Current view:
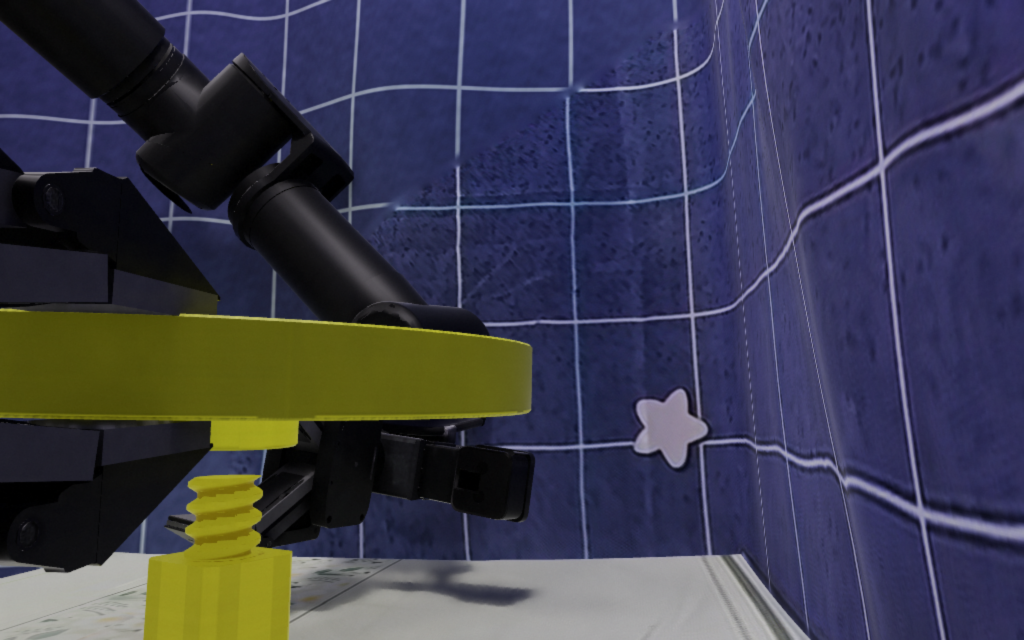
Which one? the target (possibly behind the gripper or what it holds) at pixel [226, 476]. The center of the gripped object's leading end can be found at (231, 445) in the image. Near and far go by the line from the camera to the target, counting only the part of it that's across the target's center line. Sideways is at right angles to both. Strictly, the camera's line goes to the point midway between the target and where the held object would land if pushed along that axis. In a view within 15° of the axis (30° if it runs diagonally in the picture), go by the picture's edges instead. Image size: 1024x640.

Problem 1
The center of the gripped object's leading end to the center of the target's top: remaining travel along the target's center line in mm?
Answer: 9.6 mm

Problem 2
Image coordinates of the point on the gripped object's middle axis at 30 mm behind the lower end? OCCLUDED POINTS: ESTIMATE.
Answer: (236, 352)

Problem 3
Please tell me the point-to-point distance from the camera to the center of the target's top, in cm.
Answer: 24.6 cm

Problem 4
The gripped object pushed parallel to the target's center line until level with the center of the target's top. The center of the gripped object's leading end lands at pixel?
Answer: (229, 475)

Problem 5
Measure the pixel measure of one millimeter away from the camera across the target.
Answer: 0.2

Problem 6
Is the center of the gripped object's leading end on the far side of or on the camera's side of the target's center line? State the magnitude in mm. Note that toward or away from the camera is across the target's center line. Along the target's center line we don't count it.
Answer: Hard to tell from this view: probably between 1.0 mm to the far side and 23.0 mm to the far side. A closer look or another angle would help.

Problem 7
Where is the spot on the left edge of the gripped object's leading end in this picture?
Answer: (160, 445)

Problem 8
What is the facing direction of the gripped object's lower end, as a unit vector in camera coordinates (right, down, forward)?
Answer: [-0.02, 1.00, -0.09]

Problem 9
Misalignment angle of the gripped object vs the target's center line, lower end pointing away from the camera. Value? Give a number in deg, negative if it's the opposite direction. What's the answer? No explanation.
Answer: +4

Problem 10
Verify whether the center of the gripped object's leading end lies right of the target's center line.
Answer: yes
